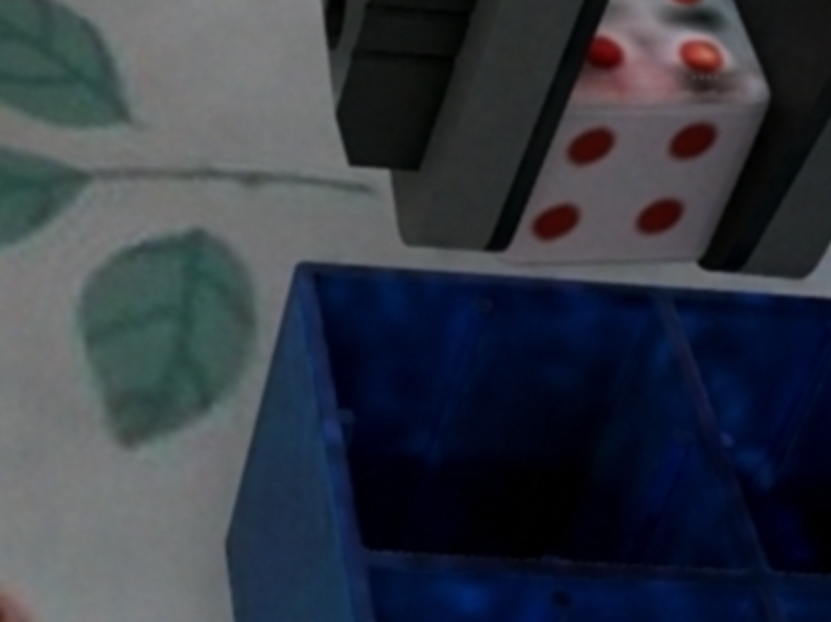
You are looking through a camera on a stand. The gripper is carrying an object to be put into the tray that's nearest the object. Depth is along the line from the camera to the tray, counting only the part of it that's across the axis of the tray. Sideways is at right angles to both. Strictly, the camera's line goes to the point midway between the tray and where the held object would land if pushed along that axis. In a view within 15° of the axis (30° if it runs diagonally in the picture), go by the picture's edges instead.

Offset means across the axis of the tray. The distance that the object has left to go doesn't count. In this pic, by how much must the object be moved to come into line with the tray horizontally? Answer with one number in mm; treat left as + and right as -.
-1.3 mm

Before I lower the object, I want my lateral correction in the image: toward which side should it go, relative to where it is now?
The right.

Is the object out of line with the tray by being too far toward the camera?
No
